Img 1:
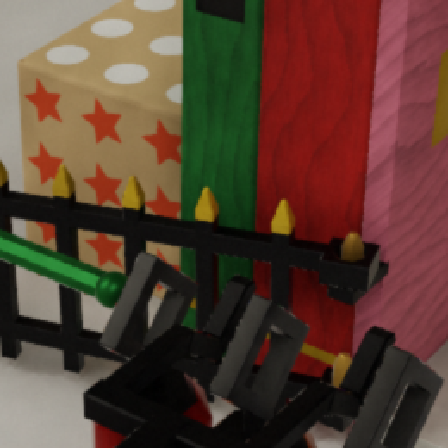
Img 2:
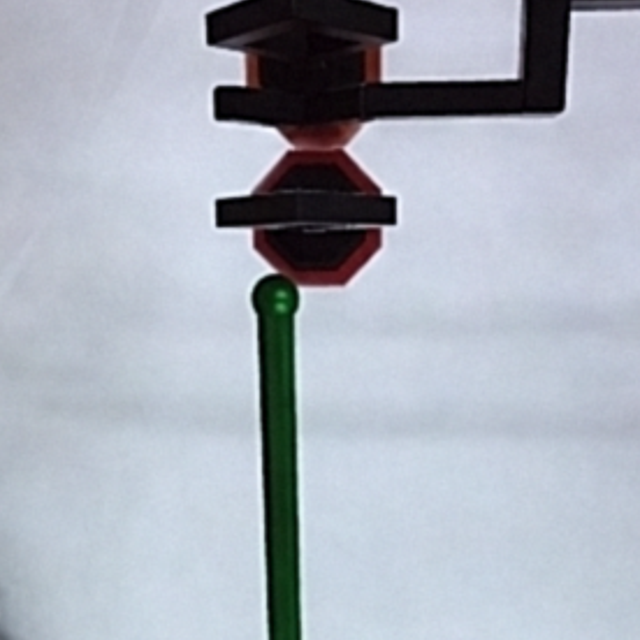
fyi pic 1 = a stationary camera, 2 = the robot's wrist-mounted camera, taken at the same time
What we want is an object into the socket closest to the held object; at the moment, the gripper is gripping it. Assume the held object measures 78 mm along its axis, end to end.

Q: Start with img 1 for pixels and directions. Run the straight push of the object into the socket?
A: Not yet. Shift the object 1 mm toward the bottom of the picture and 4 mm nearer to the camera. Then guide it straight in.
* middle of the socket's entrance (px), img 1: [250, 354]
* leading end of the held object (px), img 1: [129, 296]
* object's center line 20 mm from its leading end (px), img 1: [19, 252]
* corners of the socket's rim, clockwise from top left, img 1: [251, 316], [276, 332], [249, 392], [224, 378]
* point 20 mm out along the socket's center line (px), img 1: [124, 303]
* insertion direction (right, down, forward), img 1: [0.71, 0.30, -0.64]
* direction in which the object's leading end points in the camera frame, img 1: [0.70, 0.30, -0.65]
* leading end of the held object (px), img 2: [274, 273]
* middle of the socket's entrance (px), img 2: [302, 43]
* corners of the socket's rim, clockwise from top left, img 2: [241, 44], [296, 27], [362, 42], [306, 57]
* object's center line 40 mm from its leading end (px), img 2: [284, 613]
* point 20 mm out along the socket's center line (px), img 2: [306, 254]
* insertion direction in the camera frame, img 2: [-0.01, -0.96, -0.28]
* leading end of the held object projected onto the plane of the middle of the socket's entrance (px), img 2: [267, 48]
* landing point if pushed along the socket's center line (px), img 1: [266, 351]
